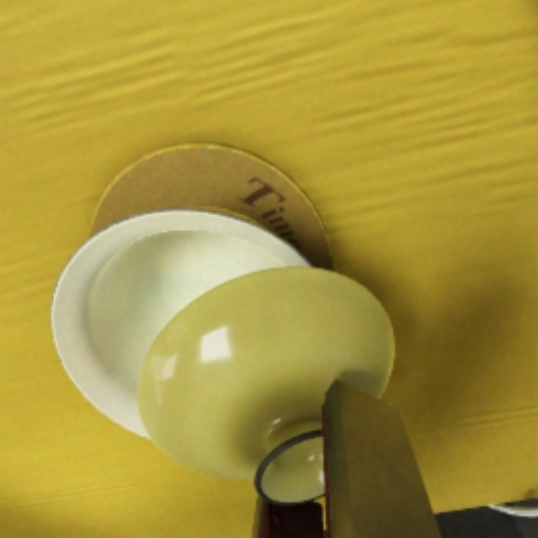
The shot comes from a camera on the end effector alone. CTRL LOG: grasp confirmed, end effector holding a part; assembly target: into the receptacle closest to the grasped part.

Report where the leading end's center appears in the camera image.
[273, 389]

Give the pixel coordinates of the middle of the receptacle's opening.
[204, 358]

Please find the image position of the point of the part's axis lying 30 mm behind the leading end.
[308, 468]

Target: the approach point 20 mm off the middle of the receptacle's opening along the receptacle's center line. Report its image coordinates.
[197, 400]

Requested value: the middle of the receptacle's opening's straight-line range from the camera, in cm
14.6 cm

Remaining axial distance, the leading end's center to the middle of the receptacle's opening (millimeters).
18.5 mm

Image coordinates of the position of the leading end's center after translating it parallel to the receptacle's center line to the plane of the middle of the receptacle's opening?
[272, 350]

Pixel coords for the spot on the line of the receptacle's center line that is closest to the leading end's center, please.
[198, 396]

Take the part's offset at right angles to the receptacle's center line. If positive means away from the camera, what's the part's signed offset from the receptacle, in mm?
-5.3 mm

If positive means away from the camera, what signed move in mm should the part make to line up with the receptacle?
+5.3 mm

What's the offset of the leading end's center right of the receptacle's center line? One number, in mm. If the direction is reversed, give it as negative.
+21.3

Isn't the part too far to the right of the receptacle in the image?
Yes

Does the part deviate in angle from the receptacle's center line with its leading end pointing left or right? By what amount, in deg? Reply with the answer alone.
Left, 16 degrees

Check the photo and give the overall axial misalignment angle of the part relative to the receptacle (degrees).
16 degrees
